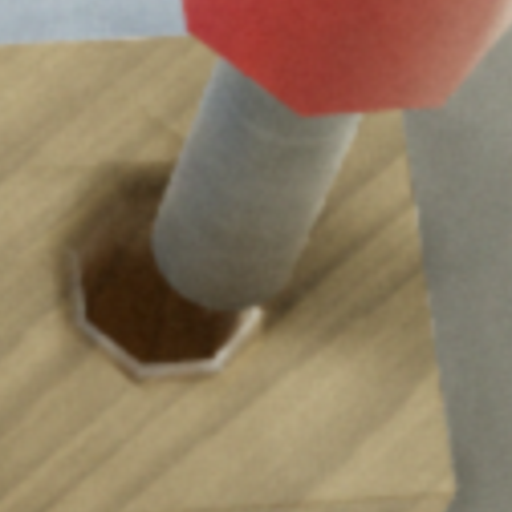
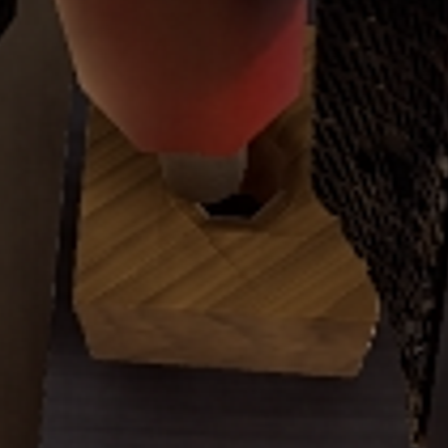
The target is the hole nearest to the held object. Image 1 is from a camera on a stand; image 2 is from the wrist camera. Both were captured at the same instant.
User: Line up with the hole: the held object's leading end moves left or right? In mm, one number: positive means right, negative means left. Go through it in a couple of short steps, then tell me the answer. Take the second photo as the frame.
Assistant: Bottom at (203,163), hole at (232,163)
Gap along the axis ≈ 1.6 mm
Pushed straight in, it lands at (203,167)
Its miss has a component of 29.2 px left
Scale that way ≈ 9.92 px/mm
Offset = 29.2 / 9.92 = 2.9 mm
Answer: 2.9
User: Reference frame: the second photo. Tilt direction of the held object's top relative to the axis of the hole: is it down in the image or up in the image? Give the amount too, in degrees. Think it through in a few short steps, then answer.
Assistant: Bottom at (203,163)
50 mm back along its center line: (188,14)
If it were straight, that would be at (198,6)
The difference has a component of 6.9 px down in the image
At about 12.07 px/mm, that's 6.9 / 12.07 = 0.6 mm
Its top leans asin(0.6 / 50) = 1° that way, so its bottom points up in the image
Answer: Down, 1°
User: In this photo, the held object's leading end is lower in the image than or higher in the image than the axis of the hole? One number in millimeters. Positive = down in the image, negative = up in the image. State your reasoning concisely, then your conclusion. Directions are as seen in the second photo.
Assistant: Bottom at (203,163), hole at (232,163)
Gap along the axis ≈ 1.6 mm
Pushed straight in, it lands at (203,167)
Its miss has a component of 4.2 px down in the image
Scale that way ≈ 9.72 px/mm
Offset = 4.2 / 9.72 = 0.4 mm
Answer: 0.4
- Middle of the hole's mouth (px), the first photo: (171,270)
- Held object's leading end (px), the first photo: (223,247)
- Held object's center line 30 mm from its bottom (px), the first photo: (310,39)
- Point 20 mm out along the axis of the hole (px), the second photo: (233,109)
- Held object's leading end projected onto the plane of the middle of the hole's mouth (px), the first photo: (219,257)
